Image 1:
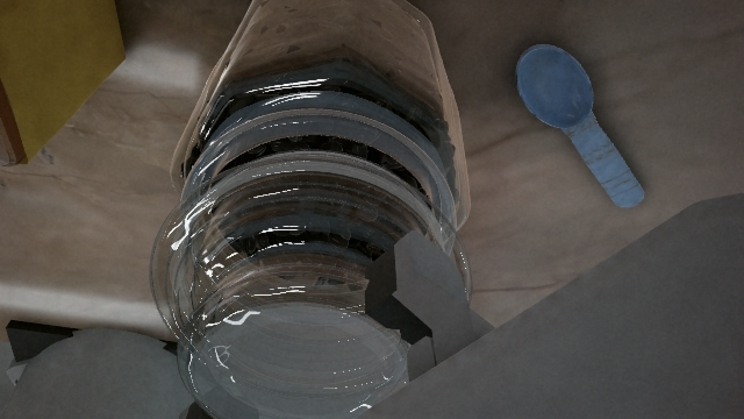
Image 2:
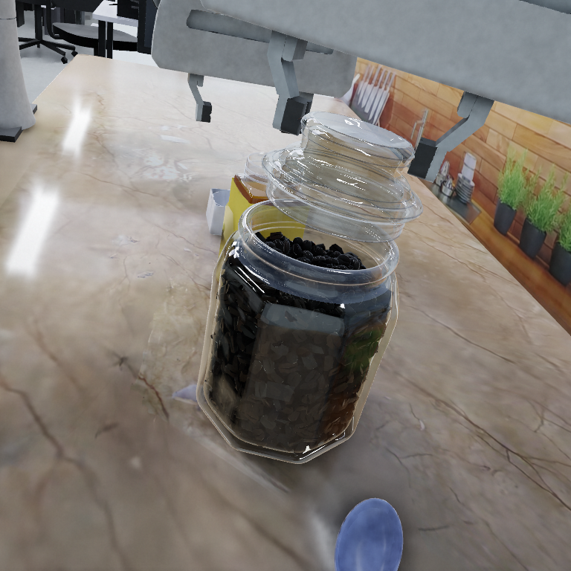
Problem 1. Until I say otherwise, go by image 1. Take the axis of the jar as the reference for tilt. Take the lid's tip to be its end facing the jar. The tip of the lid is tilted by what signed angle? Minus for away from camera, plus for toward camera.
-5°

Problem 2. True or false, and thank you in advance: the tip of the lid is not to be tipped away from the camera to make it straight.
True

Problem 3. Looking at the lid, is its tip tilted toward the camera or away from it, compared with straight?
away

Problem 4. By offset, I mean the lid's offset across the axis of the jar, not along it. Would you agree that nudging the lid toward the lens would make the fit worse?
Yes

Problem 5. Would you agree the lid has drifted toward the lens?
Yes
